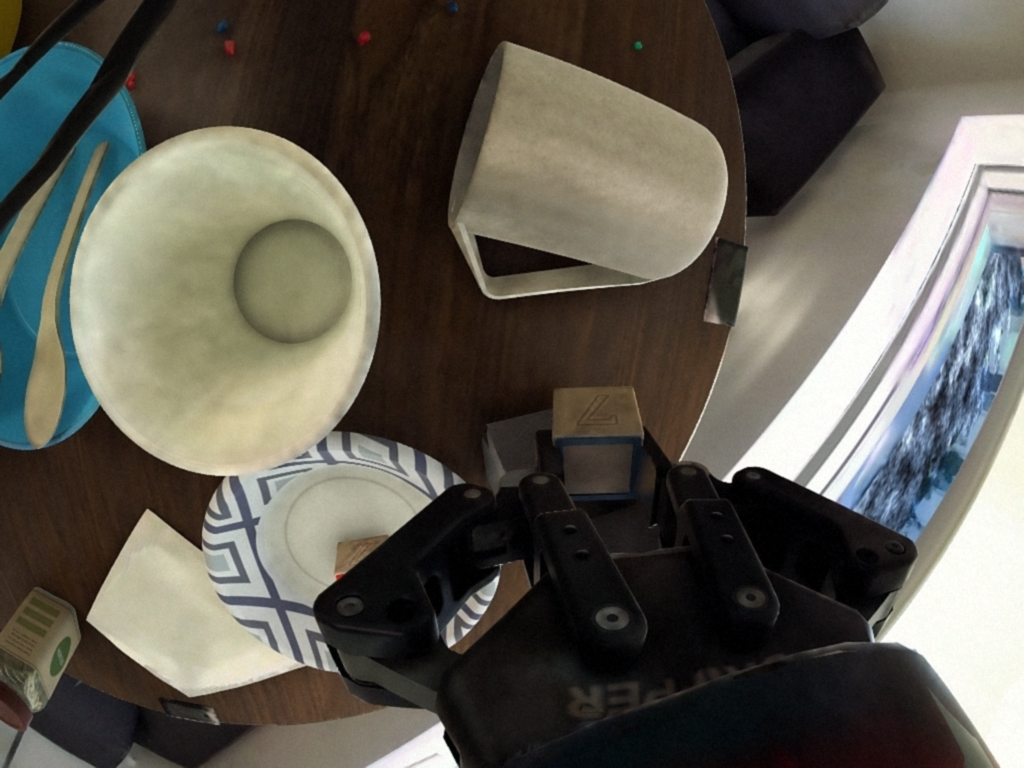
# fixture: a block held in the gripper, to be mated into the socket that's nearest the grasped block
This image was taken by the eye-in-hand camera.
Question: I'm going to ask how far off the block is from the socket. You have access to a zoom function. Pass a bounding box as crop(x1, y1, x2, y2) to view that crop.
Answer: crop(510, 350, 700, 540)
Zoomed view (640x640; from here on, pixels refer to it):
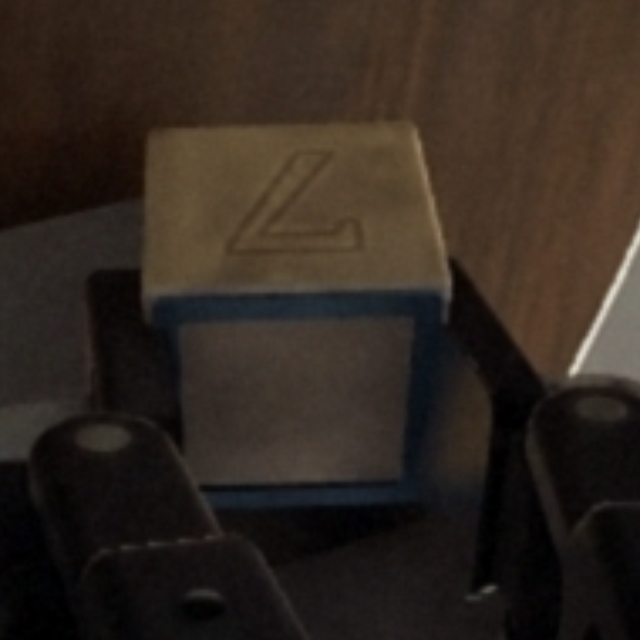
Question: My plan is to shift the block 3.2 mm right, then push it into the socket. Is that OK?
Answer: Not yet. That move goes the wrong way. Roll the block 21° counterclockwise, as seen from its back end. Shift the block 3.2 mm left. Then push it straight in.
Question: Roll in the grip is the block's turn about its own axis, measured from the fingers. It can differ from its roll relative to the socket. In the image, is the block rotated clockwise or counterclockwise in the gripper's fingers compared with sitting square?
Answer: clockwise
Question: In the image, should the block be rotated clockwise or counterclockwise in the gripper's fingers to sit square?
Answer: counterclockwise
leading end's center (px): [285, 417]
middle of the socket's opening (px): [255, 458]
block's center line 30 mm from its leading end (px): [293, 201]
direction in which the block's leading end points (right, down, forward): [0.08, 0.85, 0.52]
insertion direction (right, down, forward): [0.08, 0.84, 0.54]
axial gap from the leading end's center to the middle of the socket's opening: 7.1 mm
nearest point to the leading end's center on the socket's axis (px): [257, 414]
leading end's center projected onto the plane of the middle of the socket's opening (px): [283, 460]
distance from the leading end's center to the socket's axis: 3.3 mm
